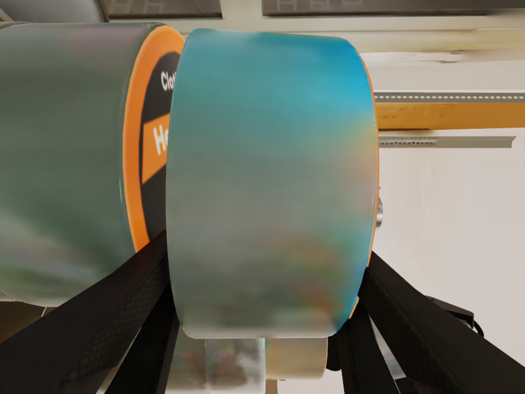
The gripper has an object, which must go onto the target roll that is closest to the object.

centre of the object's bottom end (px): (205, 189)
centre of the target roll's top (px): (191, 172)
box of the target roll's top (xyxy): [123, 23, 215, 306]
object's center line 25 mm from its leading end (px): (258, 190)
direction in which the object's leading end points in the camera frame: [-1.00, -0.03, -0.06]
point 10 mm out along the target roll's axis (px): (211, 172)
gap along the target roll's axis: 9.0 mm
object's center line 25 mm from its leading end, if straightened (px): (258, 189)
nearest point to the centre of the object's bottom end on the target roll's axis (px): (208, 172)
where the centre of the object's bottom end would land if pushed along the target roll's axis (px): (186, 188)

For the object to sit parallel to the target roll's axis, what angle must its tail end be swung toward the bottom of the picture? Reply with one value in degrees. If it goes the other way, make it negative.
-2

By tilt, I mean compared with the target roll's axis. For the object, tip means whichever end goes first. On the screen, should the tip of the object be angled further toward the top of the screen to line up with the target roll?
No

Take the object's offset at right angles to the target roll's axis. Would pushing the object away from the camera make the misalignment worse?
No

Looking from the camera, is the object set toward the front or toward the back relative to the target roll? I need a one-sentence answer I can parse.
It is set toward the front.

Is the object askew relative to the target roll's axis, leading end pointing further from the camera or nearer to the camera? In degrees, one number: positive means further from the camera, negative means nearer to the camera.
-5

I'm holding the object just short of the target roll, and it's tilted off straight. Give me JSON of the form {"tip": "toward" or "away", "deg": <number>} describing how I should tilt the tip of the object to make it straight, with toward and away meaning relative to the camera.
{"tip": "away", "deg": 5}
